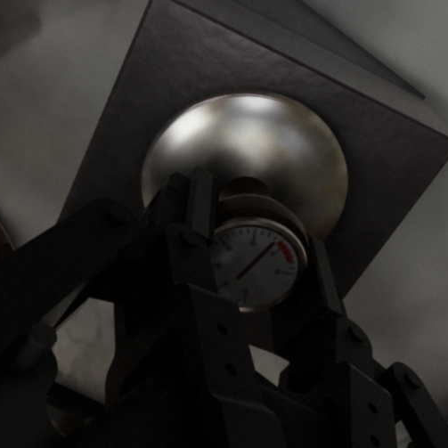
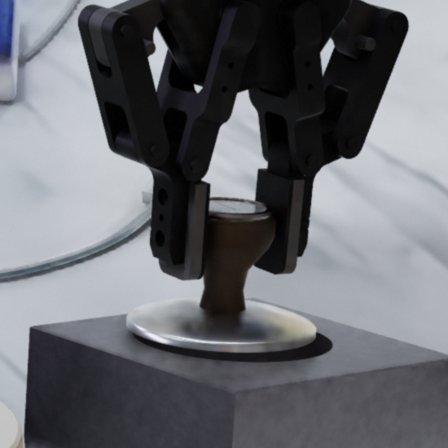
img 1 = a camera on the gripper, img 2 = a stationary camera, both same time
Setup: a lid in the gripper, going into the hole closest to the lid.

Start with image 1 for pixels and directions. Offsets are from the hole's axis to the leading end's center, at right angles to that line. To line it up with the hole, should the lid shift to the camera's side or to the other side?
the other side
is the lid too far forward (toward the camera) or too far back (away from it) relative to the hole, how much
too far forward, 5.0 mm
